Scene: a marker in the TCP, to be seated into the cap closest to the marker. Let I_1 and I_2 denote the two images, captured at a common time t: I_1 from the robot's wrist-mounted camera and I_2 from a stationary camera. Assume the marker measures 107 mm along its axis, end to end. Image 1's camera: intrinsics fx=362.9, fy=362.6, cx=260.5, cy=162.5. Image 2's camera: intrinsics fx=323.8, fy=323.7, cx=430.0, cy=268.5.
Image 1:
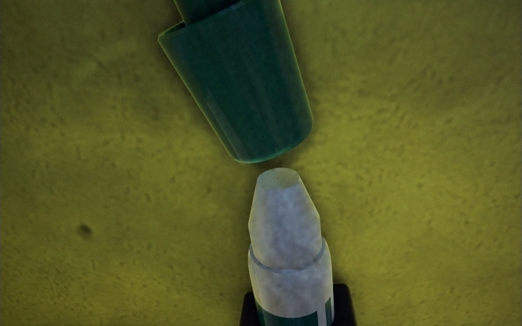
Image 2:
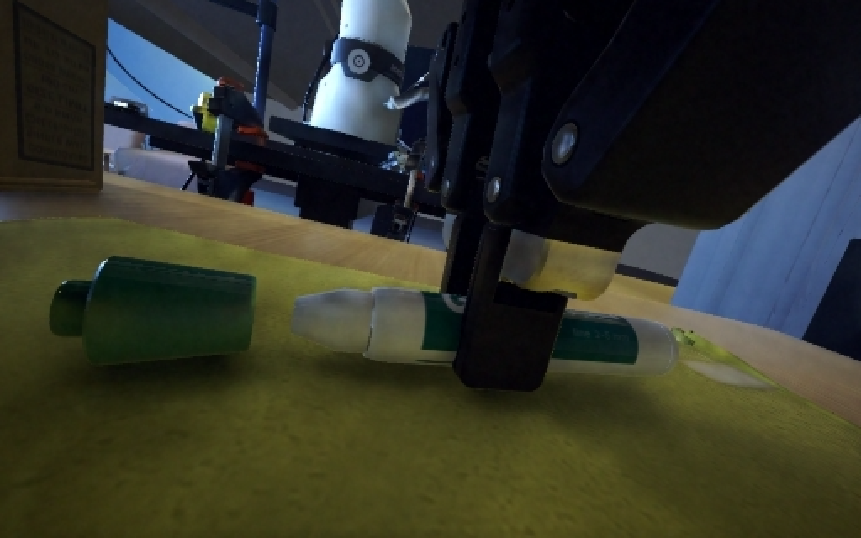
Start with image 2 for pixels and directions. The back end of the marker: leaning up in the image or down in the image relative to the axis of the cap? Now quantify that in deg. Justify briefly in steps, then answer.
Leading end at x=293, y=315
50 mm back along its center line: x=494, y=333
If it were straight, that would be at x=469, y=319
The difference has a component of 12.6 px down in the image
At about 3.56 px/mm, that's 12.6 / 3.56 = 3.5 mm
Its back end leans asin(3.5 / 50) = 4° that way, so its leading end points up in the image
=> 4° down

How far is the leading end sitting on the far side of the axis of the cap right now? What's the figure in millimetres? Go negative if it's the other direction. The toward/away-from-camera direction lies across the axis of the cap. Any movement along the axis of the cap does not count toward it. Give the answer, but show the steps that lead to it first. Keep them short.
Image 2: leading end at x=293, y=315, cap at x=251, y=313
Image 1: leading end at x=277, y=178, cap at x=271, y=137
Let g be the gap along the axis, d the offset away from image 2's camera, and s the offset downward in image 2
s ≈ 0.2 mm
In image 2 it looks 8.3 mm out along the axis: 1.0 g - 0.07 d = 8.3
In image 1 it looks -2.0 mm across the axis (right is positive): 0.98 d - 0.19 s = -2.0
Solving: g = 8.2 mm, d = -2.0 mm
=> -2.0

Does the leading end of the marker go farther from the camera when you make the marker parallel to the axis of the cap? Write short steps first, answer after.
Leading end at x=293, y=315
50 mm back along its center line: x=494, y=333
If it were straight, that would be at x=469, y=319
The difference has a component of 28.8 px closer to the camera
At about 2.35 px/mm, that's 28.8 / 2.35 = 12.3 mm
Its back end leans asin(12.3 / 50) = 14° that way, so its leading end points farther from the camera
=> no
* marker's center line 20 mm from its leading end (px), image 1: x=288, y=257
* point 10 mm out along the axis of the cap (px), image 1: x=290, y=181
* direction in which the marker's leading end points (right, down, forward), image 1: [-0.14, -0.87, -0.48]
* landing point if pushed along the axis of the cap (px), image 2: x=251, y=314
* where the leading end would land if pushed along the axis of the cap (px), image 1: x=261, y=142
